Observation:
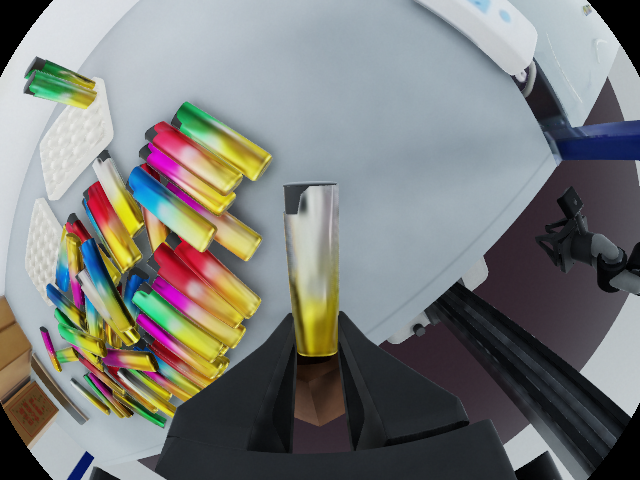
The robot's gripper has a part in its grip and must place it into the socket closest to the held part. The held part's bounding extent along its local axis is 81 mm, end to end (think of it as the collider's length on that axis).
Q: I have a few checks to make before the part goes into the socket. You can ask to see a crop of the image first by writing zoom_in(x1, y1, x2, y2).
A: zoom_in(230, 200, 410, 380)
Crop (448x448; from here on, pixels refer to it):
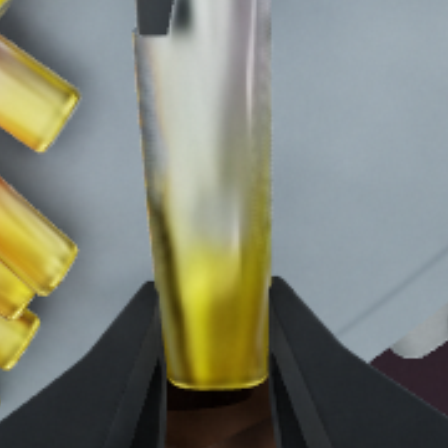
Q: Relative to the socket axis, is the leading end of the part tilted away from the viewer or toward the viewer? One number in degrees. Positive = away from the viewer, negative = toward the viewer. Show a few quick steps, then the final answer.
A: If it were straight, the part would be seen about 53° from end-on
It's seen about 46° from end-on
Its rear end leans 53 - 46 = 7° toward the viewer, so its leading end points away from the viewer
Answer: 7
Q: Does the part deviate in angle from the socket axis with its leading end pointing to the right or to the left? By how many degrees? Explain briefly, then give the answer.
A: Leading end at (218, 375)
50 mm back along its center line: (206, 149)
If it were straight, that would be at (176, 139)
The difference has a component of 26.4 px to the right
At about 6.0 px/mm, that's 26.4 / 6.0 = 4.4 mm
Its rear end leans asin(4.4 / 50) = 5° that way, so its leading end points to the left
Answer: left, 5°
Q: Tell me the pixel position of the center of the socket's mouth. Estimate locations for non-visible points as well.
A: (198, 390)
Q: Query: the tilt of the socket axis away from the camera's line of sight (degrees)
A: 52°
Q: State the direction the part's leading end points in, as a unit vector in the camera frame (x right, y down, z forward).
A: [0.03, 0.95, 0.32]
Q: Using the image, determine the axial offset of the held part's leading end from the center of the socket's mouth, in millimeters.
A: 3.3 mm
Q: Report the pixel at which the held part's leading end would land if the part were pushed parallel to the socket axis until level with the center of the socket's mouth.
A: (220, 387)
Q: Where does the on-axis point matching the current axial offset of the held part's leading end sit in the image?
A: (195, 378)
